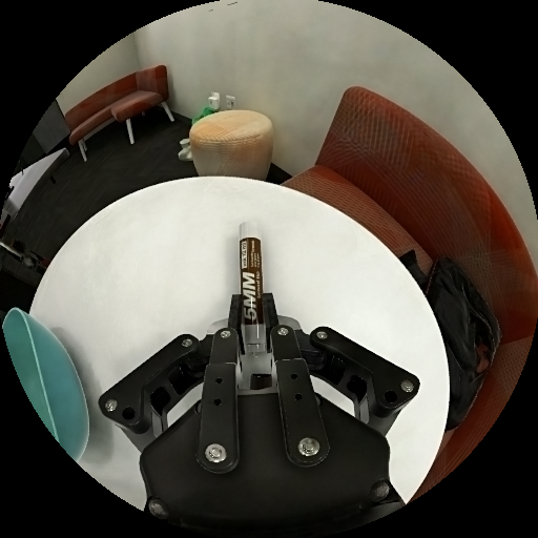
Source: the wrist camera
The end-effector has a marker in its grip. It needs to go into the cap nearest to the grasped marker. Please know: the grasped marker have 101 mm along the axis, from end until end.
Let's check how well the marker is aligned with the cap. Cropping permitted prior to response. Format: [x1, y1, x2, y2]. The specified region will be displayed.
[200, 280, 330, 410]
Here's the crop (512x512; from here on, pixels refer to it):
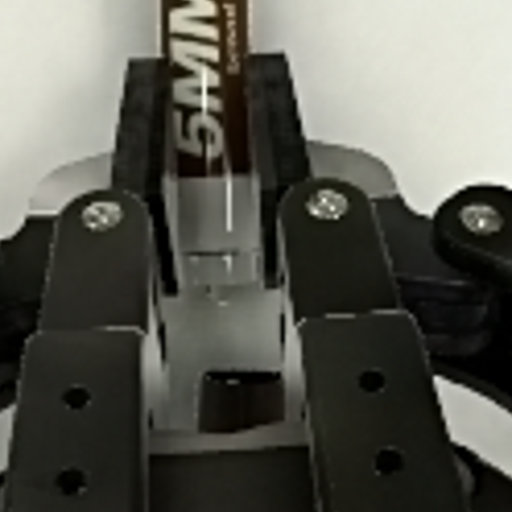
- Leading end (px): [220, 303]
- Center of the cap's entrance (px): [243, 375]
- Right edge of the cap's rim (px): [284, 376]
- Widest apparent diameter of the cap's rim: 81 px
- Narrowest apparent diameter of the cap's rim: 13 px
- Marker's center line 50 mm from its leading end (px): [204, 30]
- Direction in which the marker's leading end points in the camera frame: [0.07, 0.94, -0.33]
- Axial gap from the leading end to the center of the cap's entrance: 0.0137 m
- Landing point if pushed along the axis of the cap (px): [218, 377]
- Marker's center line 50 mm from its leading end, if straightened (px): [232, 34]

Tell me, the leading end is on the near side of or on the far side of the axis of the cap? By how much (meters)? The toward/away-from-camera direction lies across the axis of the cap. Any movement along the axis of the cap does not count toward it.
Unclear from this view: probably between 0.0100 m to the near side and 0.0100 m to the far side. I'd look again from closer, or from another side.

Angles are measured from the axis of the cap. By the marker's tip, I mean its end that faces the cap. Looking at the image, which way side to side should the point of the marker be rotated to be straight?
Left
